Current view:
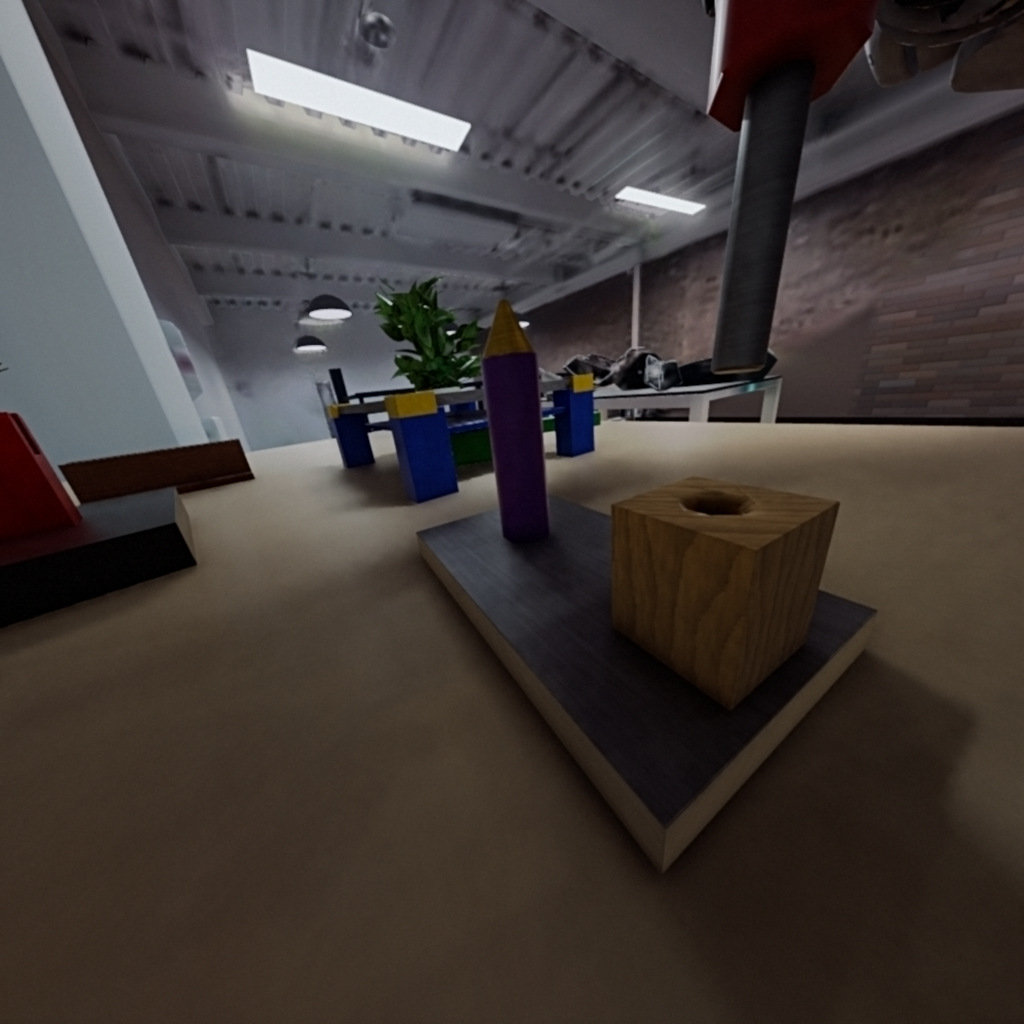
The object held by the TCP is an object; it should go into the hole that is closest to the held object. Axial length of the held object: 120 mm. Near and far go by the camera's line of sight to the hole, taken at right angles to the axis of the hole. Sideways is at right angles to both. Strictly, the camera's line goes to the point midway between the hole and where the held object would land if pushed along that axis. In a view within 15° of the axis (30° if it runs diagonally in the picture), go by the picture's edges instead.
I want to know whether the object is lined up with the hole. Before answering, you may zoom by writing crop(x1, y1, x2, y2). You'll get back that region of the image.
crop(450, 130, 960, 640)
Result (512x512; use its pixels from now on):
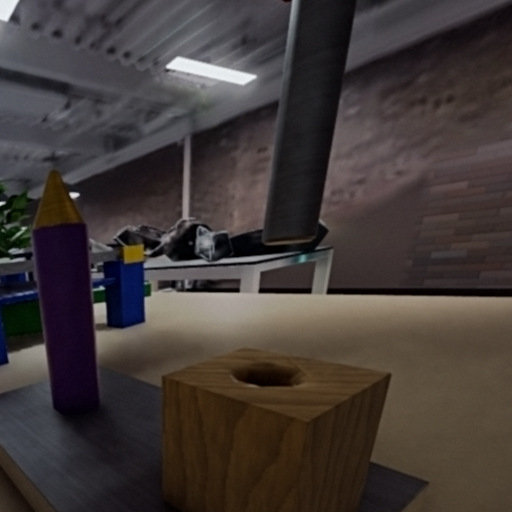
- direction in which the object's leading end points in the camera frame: [0.04, 0.95, 0.30]
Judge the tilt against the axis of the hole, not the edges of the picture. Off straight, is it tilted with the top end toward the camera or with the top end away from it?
Top away
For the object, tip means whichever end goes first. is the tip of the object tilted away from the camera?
no
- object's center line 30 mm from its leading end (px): (317, 40)
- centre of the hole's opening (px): (267, 374)
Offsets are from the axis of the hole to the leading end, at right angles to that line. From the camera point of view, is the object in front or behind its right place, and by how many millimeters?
Behind, 3 mm
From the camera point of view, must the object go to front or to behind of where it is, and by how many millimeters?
To front, 3 mm
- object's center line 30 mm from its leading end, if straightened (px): (311, 34)
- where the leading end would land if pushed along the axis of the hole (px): (272, 370)
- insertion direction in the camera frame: [0.11, 0.93, 0.35]
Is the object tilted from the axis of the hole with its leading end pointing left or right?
left
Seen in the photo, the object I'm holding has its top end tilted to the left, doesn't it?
No
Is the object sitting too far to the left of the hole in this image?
No
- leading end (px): (287, 242)
